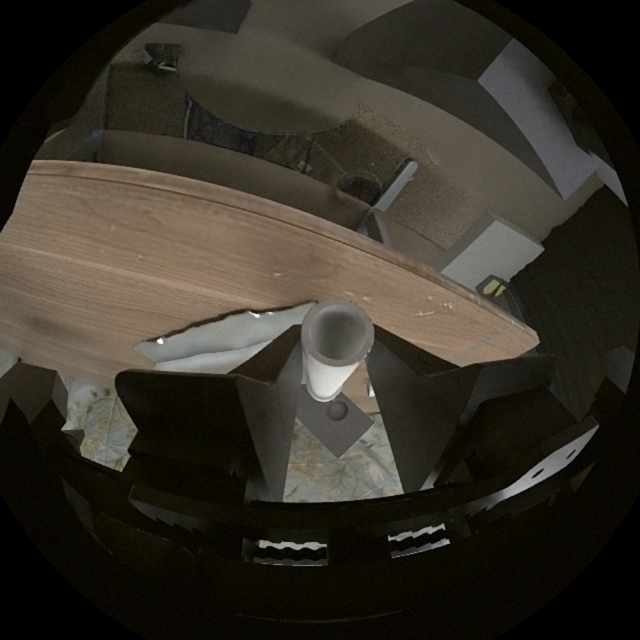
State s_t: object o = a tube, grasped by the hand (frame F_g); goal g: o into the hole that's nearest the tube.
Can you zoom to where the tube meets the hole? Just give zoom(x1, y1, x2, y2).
zoom(260, 290, 400, 430)
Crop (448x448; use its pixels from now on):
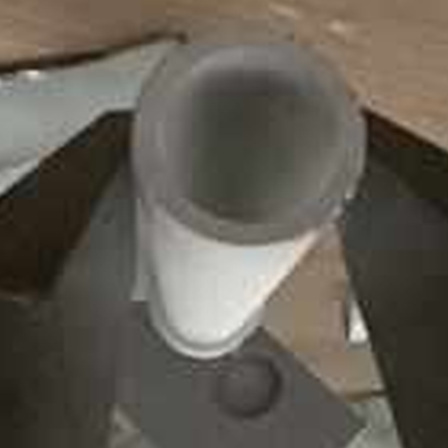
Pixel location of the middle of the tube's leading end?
(204, 306)
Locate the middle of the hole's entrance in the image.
(246, 384)
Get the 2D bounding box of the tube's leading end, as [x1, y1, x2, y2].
[153, 256, 255, 357]
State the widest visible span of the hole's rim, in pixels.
73 px
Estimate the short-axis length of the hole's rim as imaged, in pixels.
70 px
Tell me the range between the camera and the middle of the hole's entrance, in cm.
38.2 cm
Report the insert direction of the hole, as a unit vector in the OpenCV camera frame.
[0.10, 0.51, 0.85]
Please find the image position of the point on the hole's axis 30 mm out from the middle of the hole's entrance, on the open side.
(243, 371)
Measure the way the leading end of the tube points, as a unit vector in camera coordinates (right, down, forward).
[-0.01, 0.36, 0.93]
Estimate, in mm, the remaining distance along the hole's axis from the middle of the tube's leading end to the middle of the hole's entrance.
Unclear from nearly end-on: roughly 109 to 148 mm. A side view would help.
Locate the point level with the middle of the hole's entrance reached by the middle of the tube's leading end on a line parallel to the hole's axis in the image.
(227, 376)
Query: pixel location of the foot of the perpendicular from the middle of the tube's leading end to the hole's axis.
(231, 316)
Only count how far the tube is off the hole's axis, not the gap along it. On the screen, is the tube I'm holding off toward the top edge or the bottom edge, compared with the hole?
top
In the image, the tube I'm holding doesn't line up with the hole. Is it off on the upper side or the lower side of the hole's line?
upper
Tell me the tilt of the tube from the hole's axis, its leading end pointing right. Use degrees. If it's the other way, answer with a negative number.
-6.3
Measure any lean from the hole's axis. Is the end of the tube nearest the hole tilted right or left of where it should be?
left
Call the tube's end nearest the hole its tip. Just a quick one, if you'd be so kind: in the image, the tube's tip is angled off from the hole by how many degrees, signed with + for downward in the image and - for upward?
-10.2°
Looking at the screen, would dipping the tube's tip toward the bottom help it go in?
Yes
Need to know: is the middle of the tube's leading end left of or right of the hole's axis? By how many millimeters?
left, 8.8 mm
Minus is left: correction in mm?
8.8 mm
